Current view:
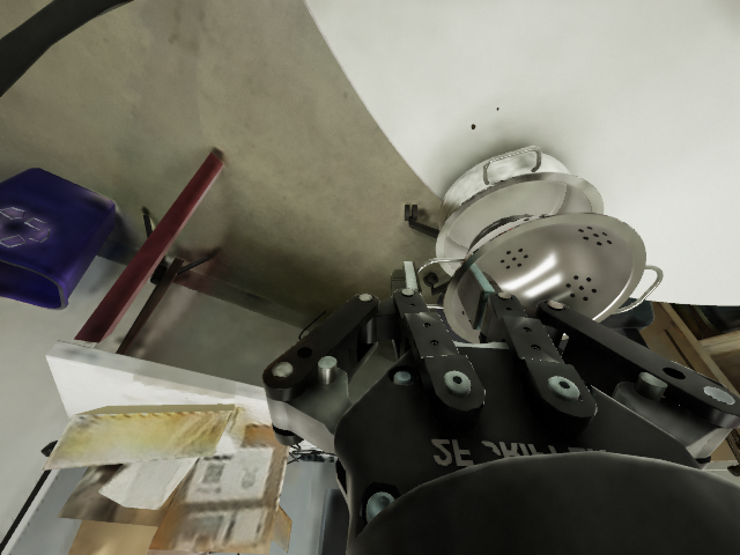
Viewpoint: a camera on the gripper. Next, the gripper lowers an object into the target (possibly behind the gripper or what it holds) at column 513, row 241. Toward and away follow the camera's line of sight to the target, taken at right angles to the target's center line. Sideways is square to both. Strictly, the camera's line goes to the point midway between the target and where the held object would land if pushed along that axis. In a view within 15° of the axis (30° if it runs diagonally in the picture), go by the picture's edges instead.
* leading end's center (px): (510, 252)
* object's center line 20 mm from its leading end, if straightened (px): (519, 276)
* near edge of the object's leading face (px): (496, 220)

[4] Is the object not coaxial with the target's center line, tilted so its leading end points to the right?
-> no

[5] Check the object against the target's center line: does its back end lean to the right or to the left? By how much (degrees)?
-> right, 7°
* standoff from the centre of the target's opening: 7.6 mm
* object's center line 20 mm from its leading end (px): (522, 272)

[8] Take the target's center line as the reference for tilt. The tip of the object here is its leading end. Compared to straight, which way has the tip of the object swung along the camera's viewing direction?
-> Away from the camera

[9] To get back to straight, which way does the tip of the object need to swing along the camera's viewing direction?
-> Toward the camera
